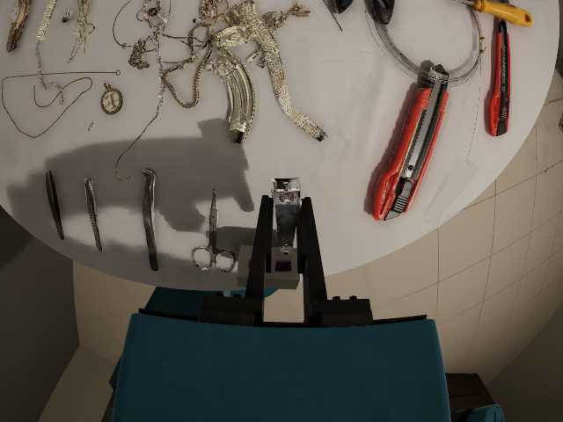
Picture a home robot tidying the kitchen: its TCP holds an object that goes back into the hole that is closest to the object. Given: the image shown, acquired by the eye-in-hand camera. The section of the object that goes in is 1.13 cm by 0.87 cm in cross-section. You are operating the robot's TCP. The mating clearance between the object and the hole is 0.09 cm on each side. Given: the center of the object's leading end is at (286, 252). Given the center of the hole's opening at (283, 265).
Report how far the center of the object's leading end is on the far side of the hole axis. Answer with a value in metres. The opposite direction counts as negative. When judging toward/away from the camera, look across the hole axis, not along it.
0.0028

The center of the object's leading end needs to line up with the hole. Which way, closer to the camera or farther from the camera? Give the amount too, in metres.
0.0028 m closer

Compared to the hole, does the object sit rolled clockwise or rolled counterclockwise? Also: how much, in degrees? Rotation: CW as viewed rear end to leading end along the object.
3 deg clockwise

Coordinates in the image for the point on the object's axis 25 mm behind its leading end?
(286, 233)

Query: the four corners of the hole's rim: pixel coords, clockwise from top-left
(275, 260), (291, 260), (291, 271), (275, 271)

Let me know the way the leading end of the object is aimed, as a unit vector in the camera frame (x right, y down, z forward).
[0.00, 0.64, 0.77]

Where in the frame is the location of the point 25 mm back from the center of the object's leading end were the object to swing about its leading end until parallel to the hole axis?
(290, 234)

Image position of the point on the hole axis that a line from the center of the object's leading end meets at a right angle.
(286, 255)

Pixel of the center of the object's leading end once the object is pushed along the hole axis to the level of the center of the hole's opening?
(283, 262)
